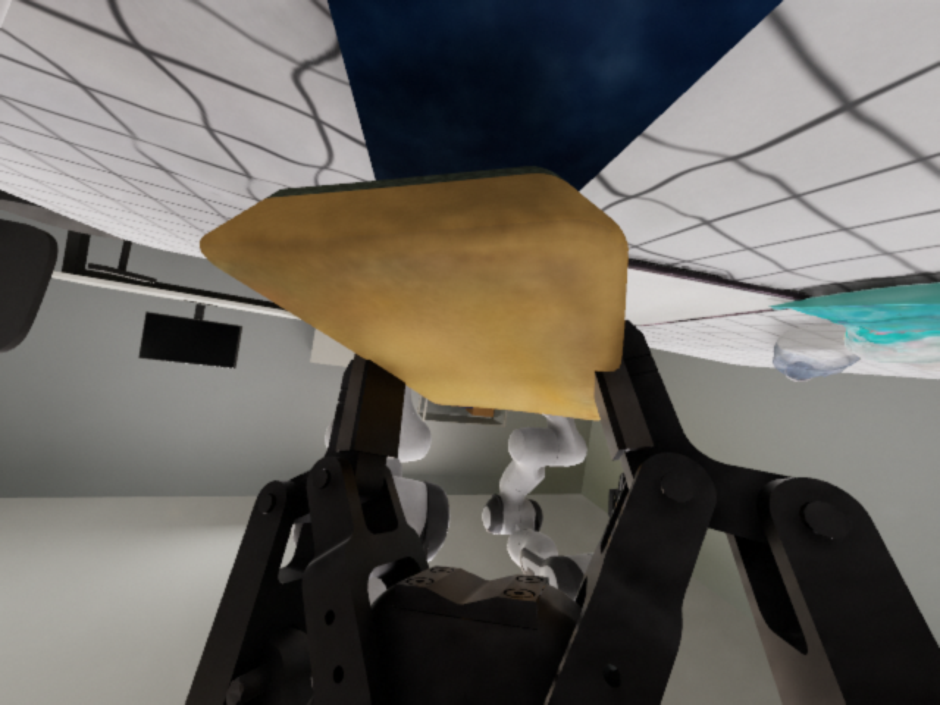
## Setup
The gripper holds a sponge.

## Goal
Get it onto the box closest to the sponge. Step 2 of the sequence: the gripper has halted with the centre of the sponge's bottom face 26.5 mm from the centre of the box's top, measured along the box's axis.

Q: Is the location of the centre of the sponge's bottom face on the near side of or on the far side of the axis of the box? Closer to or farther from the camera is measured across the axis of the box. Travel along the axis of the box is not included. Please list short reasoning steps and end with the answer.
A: Leading end at [471, 299], box at [465, 202]
Gap along the axis ≈ 26.5 mm
Pushed straight on, it lands at [482, 225]
Its miss has a component of 19.9 px to the far side
Scale that way ≈ 1.42 px/mm
Offset = 19.9 / 1.42 = 14.0 mm
So: Far side

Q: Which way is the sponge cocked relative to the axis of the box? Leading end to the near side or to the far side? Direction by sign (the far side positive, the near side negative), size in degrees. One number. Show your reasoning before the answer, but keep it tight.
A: If it were straight, the sponge would be seen about 79° from end-on
It's seen about 58° from end-on
Its tail end leans 79 - 58 = 21° to the near side, so its leading end points to the far side
So: 21
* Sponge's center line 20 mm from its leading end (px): [461, 350]
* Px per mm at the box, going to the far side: 1.7
